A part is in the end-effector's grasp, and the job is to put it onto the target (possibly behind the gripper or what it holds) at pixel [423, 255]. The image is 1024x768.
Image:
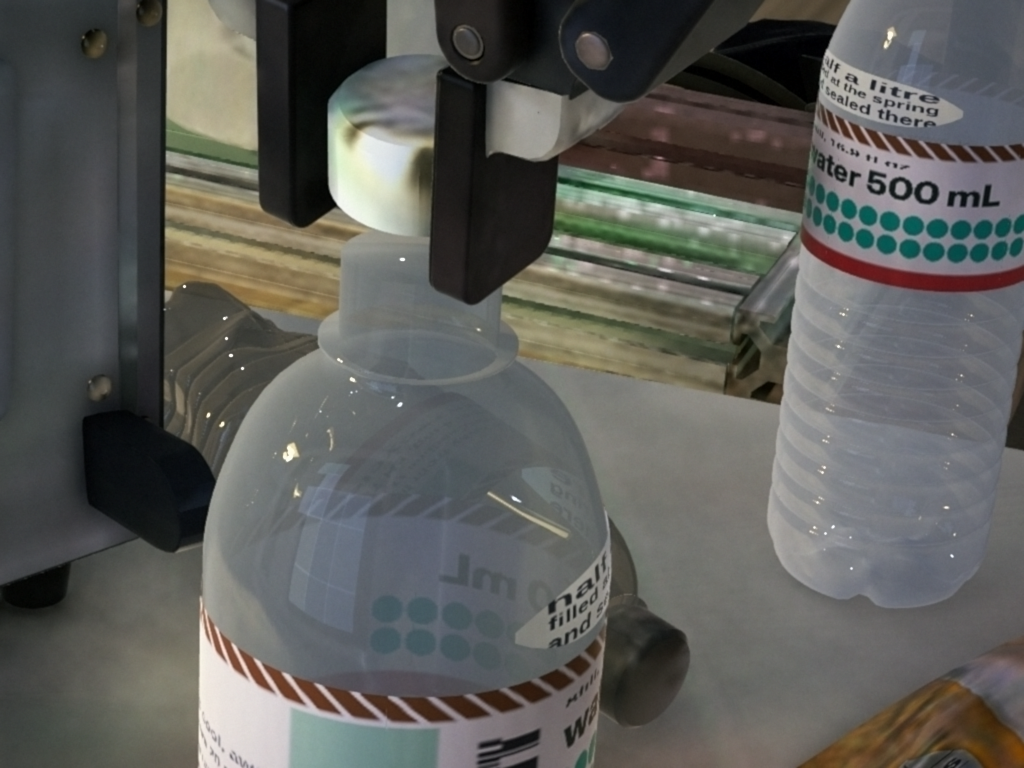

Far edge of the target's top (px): (424, 226)

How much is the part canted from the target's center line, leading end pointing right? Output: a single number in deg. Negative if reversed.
1
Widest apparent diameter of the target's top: 163 px
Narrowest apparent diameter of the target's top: 60 px
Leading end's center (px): (422, 181)

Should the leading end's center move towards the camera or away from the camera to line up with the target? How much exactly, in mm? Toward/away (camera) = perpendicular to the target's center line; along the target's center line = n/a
Towards, 0.2 mm

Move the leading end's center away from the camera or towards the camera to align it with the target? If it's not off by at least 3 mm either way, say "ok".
ok
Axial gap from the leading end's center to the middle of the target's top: 11.4 mm
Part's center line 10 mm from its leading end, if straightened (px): (425, 115)

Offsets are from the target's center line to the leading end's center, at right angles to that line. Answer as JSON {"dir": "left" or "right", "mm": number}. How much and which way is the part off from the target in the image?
{"dir": "left", "mm": 0.7}
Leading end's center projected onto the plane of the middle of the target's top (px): (418, 254)

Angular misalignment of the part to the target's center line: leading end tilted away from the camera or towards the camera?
Away

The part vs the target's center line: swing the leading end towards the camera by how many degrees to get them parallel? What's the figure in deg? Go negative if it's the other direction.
15
